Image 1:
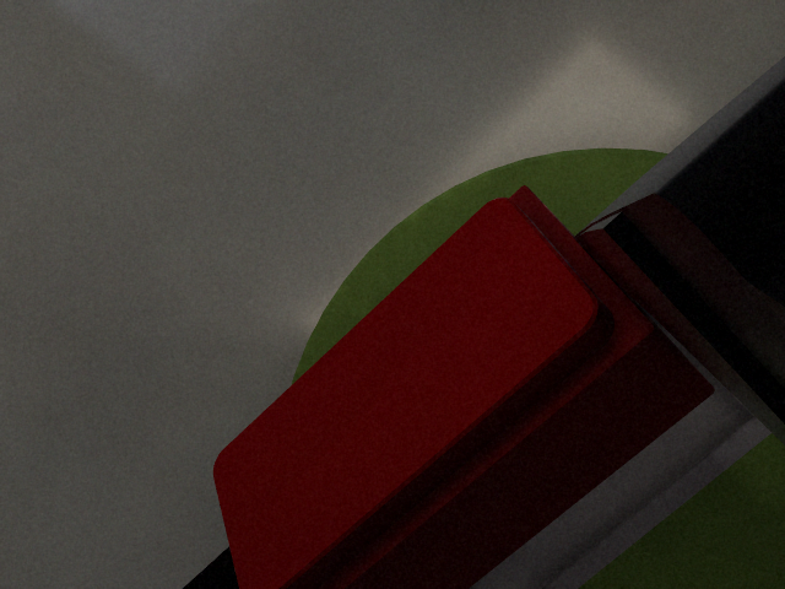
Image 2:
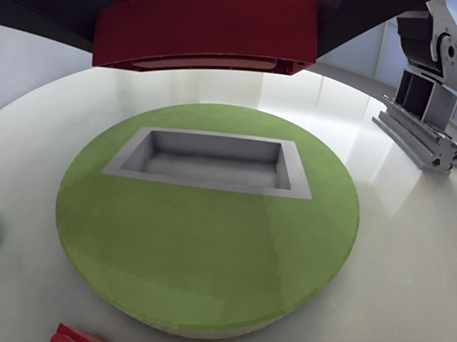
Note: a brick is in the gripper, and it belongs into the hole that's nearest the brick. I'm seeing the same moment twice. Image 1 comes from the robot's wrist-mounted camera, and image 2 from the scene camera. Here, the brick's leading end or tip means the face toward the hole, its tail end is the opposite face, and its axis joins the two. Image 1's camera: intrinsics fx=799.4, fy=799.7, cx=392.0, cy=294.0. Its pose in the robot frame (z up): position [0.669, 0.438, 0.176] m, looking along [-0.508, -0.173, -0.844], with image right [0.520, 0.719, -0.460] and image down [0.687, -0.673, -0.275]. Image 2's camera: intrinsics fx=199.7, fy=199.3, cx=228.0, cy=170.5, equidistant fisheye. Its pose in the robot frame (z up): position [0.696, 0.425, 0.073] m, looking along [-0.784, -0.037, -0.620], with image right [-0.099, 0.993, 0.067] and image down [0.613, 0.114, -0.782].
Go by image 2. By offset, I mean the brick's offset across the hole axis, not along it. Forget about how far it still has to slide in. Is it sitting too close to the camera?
Yes

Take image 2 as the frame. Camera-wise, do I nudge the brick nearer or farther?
farther

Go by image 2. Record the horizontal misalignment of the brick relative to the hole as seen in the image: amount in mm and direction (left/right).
3 mm left

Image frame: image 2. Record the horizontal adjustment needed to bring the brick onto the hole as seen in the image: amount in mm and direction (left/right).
3 mm right

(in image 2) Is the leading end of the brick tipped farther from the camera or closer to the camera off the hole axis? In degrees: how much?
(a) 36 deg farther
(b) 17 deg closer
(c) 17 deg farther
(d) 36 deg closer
b

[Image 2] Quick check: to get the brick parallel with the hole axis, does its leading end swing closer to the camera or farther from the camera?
Farther

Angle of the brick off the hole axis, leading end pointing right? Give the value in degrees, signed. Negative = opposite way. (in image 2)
-2

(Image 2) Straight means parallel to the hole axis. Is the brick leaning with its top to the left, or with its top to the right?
Top to the right
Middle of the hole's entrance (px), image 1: (553, 459)
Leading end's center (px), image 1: (477, 455)
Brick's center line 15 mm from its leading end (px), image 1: (417, 421)
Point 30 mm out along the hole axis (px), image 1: (497, 440)
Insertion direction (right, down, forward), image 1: [0.46, 0.27, 0.84]
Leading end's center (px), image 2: (201, 63)
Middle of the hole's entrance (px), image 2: (207, 153)
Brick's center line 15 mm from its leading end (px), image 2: (204, 21)
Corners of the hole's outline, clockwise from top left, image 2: (151, 130), (281, 143), (291, 190), (119, 169)
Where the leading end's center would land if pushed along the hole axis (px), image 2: (200, 155)
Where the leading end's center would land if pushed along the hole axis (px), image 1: (549, 475)

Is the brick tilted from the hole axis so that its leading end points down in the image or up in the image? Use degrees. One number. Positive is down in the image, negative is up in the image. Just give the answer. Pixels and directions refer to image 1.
8

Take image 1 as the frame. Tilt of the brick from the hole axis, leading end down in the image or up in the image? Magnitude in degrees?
8 deg down
